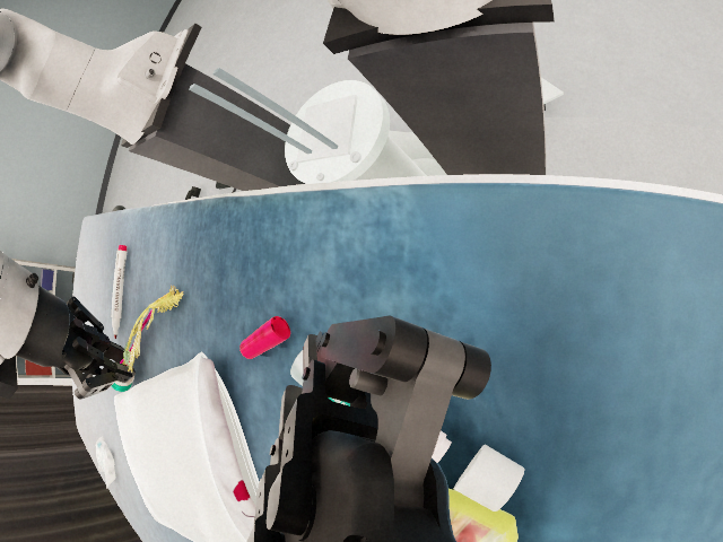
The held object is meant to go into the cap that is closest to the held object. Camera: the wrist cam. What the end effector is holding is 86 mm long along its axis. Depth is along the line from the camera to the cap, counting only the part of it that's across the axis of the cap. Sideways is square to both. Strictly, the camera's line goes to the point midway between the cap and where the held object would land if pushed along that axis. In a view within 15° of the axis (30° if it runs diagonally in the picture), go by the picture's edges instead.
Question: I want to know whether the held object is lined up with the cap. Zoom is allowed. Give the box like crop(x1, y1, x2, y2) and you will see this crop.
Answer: crop(380, 410, 500, 530)
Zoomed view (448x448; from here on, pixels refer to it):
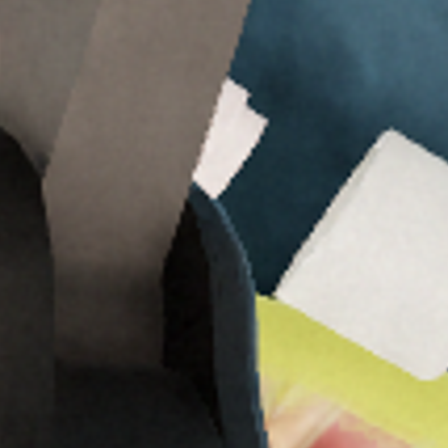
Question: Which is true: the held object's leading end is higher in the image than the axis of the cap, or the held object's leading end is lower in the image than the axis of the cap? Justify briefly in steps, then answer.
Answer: Leading end at (223, 180), cap at (332, 212)
Gap along the axis ≈ 14.6 mm
Pushed straight in, it lands at (316, 238)
Its miss has a component of 31.1 px toward the bottom of the picture
Scale that way ≈ 7.78 px/mm
Offset = 31.1 / 7.78 = 4.0 mm
So: Lower
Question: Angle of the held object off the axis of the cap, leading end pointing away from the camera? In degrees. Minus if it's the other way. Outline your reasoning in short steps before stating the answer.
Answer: If it were straight, the held object would be seen about 91° from end-on
It's seen about 86° from end-on
Its rear end leans 91 - 86 = 5° nearer to the camera, so its leading end points further from the camera
So: 5
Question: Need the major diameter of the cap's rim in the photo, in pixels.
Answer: 176 px
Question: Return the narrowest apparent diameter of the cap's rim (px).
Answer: 11 px
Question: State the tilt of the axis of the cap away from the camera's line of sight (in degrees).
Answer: 86°
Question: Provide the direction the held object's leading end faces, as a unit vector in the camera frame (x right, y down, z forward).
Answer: [0.77, 0.47, -0.43]
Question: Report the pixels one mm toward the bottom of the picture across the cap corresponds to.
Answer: 7.7
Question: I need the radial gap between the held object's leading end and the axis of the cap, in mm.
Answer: 5.3 mm
